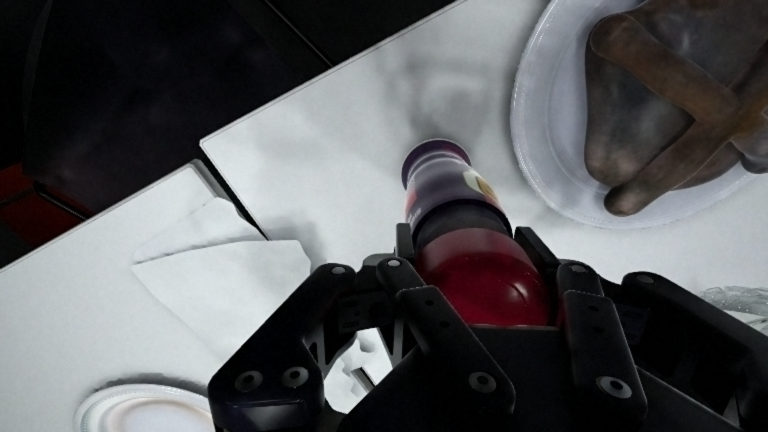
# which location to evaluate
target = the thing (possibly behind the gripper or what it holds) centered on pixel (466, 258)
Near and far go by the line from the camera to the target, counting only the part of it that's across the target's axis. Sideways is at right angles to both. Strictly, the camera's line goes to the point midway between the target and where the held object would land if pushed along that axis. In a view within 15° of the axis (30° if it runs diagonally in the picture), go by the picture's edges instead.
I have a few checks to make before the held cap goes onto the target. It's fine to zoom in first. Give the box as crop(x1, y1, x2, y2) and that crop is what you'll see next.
crop(350, 160, 550, 360)
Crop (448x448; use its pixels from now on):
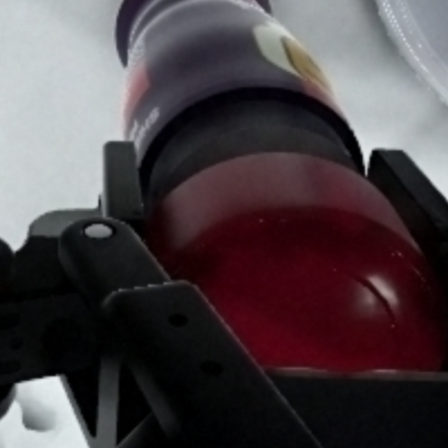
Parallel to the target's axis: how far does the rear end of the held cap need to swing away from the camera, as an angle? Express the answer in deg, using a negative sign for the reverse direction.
5
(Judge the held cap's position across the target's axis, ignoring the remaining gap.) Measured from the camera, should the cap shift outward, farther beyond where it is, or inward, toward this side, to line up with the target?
Inward
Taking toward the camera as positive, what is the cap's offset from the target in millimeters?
-2.6 mm
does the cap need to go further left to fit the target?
no
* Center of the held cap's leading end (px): (267, 278)
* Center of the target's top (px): (260, 221)
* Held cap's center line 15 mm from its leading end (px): (284, 328)
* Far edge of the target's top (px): (287, 301)
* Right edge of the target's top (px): (367, 188)
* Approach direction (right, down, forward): [0.00, -0.45, 0.89]
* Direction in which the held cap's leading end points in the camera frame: [0.04, -0.37, 0.93]
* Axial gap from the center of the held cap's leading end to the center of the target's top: 13.8 mm
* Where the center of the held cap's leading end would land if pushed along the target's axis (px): (253, 234)
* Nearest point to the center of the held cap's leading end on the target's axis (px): (275, 264)
